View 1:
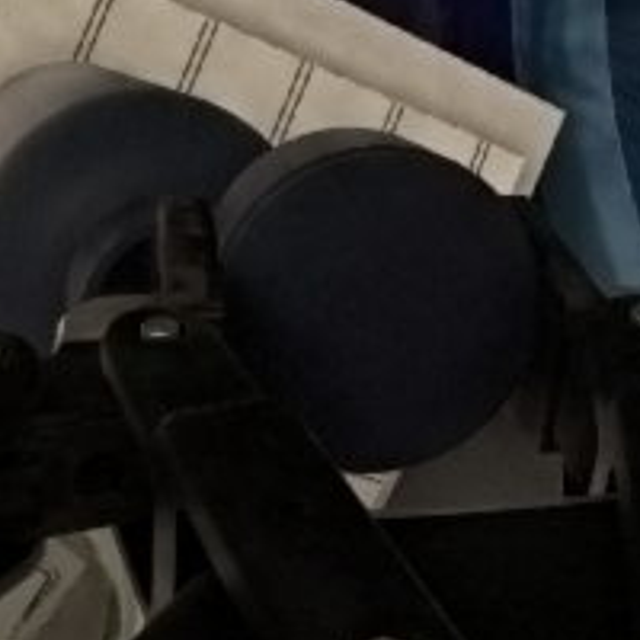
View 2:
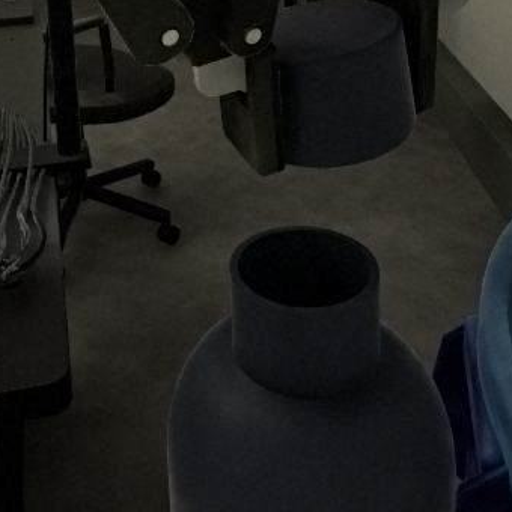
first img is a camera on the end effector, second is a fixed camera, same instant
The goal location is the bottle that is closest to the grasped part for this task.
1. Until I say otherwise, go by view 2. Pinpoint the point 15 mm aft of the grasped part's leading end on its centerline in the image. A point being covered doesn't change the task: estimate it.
[324, 74]
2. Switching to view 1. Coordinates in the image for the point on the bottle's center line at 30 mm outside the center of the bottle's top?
[229, 373]
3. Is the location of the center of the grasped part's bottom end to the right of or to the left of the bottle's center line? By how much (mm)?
17.6 mm right
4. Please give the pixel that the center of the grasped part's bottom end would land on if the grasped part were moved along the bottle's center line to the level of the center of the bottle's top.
[292, 237]
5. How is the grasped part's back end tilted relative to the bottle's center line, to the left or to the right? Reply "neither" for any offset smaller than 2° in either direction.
left
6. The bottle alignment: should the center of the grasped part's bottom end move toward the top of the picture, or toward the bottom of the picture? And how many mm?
13.5 mm down
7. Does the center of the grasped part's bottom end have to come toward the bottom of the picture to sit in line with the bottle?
yes
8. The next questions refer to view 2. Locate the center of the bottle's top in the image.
[303, 265]
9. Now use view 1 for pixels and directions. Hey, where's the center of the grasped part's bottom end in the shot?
[344, 271]
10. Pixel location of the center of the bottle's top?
[188, 321]
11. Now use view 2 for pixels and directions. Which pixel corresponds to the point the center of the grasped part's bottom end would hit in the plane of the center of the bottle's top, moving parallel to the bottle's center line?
[335, 222]
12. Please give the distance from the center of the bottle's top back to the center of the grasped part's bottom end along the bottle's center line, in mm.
27.4
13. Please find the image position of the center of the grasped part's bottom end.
[333, 126]
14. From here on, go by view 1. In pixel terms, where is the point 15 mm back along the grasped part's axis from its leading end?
[361, 293]
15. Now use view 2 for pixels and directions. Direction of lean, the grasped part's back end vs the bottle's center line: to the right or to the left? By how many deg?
9° left
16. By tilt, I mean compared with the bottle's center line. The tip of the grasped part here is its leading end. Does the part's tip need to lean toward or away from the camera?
It needs to lean toward the camera.
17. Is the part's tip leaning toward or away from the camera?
It's leaning away from the camera.
